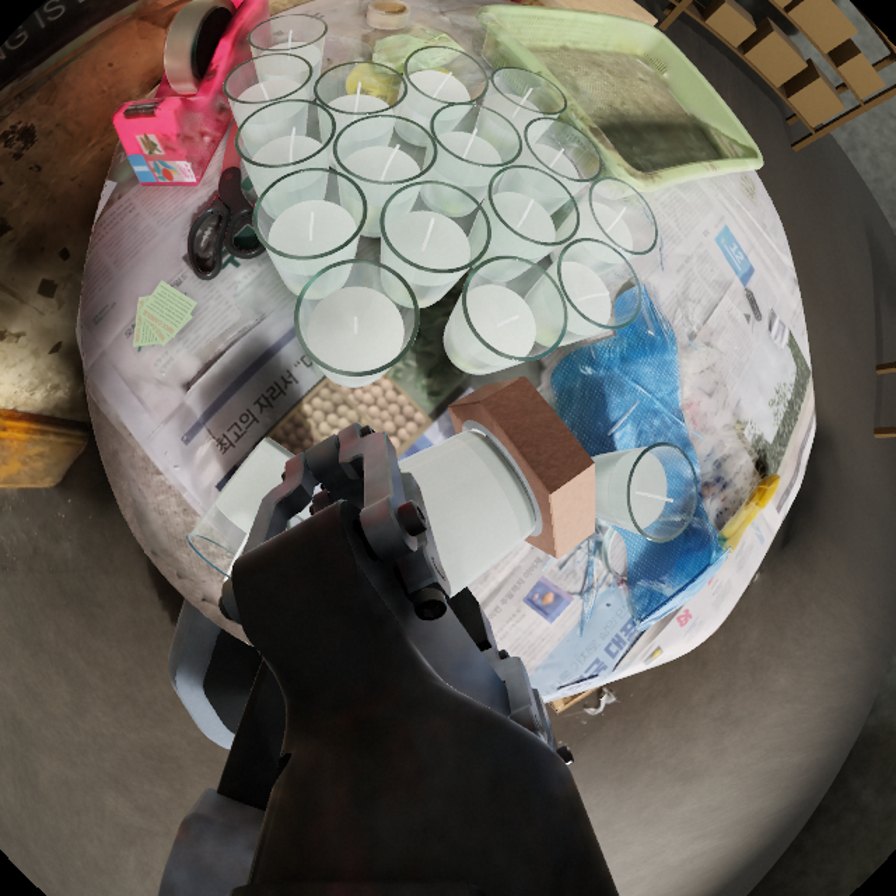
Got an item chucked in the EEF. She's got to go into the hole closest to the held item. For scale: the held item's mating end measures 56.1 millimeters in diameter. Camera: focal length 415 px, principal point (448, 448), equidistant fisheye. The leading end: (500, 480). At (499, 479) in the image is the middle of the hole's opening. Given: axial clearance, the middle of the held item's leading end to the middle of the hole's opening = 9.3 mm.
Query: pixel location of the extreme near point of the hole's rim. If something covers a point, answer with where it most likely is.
(515, 469)

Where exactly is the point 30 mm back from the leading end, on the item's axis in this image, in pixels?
(443, 516)

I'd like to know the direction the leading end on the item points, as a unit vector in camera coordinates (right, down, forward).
[0.84, -0.50, 0.21]

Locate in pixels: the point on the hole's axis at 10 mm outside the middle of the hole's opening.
(484, 489)

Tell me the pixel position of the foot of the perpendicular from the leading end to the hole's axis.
(485, 489)

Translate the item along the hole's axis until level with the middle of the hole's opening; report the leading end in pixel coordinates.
(517, 469)

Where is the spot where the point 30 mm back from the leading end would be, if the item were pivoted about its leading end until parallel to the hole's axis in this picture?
(443, 517)

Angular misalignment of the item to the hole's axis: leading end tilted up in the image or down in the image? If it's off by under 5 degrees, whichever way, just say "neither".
neither

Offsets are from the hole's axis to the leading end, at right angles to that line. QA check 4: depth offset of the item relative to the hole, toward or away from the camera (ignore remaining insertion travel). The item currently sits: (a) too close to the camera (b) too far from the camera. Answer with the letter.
a

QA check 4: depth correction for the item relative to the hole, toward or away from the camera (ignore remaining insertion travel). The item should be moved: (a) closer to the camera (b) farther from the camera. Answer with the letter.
b
